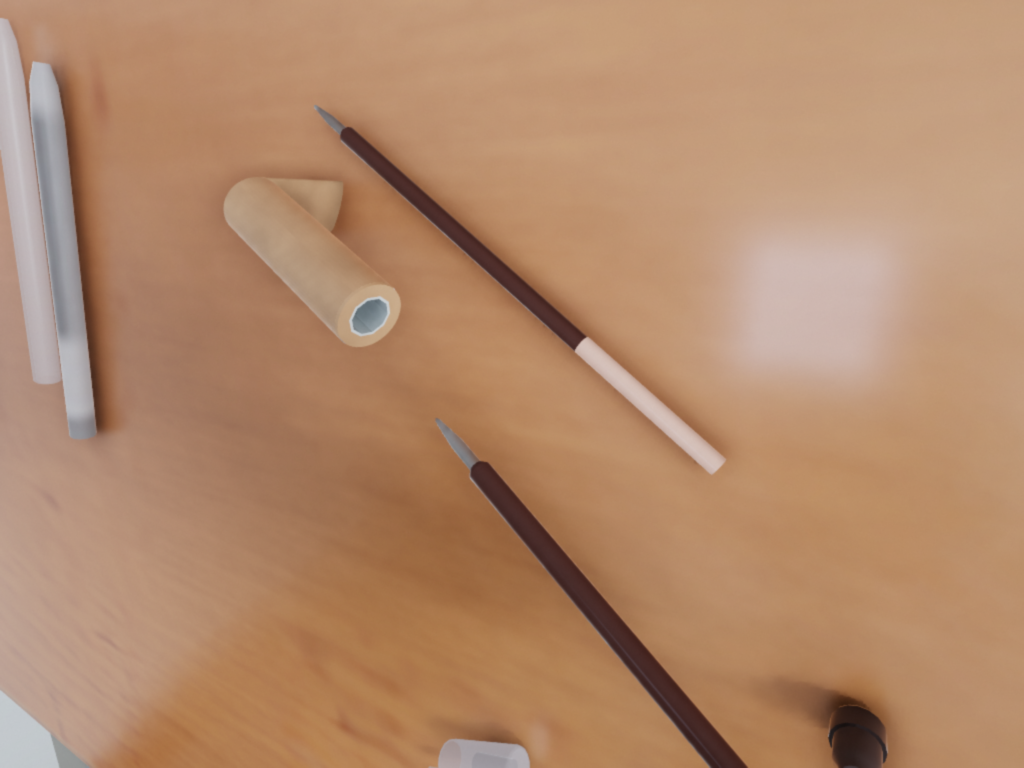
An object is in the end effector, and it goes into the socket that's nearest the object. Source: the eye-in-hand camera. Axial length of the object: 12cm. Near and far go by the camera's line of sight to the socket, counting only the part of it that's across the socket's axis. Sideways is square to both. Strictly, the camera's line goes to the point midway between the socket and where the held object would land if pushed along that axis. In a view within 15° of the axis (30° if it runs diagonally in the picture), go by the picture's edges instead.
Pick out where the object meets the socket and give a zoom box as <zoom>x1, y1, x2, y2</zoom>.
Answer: <zoom>240, 170, 610, 540</zoom>
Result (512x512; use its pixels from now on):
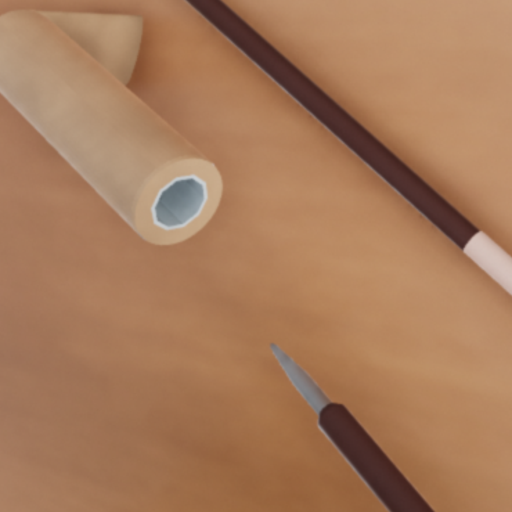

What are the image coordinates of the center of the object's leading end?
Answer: [270, 343]

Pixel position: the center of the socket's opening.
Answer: [180, 202]

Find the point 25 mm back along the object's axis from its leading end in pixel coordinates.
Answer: [403, 501]

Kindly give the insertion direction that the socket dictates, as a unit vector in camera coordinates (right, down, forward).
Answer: [-0.66, -0.58, 0.48]

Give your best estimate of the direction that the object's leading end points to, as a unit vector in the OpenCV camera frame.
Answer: [-0.64, -0.69, 0.35]

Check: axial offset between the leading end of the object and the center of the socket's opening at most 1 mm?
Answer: no

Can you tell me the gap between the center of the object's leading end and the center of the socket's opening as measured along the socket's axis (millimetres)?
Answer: 20.6 mm

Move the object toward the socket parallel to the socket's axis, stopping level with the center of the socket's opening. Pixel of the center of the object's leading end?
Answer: [178, 250]

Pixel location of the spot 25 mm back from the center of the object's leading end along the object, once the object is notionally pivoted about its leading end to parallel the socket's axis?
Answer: [410, 483]

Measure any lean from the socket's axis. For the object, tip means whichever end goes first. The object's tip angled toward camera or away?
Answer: toward

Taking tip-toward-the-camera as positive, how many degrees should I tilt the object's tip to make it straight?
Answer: -9 degrees

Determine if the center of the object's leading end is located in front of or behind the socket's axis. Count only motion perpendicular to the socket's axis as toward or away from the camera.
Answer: behind

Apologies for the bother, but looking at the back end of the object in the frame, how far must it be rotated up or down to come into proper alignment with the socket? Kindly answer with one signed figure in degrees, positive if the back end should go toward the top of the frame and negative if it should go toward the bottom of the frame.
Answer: +5°

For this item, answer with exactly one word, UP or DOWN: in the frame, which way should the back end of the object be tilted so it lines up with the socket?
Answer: UP

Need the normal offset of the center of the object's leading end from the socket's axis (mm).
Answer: 7.8 mm
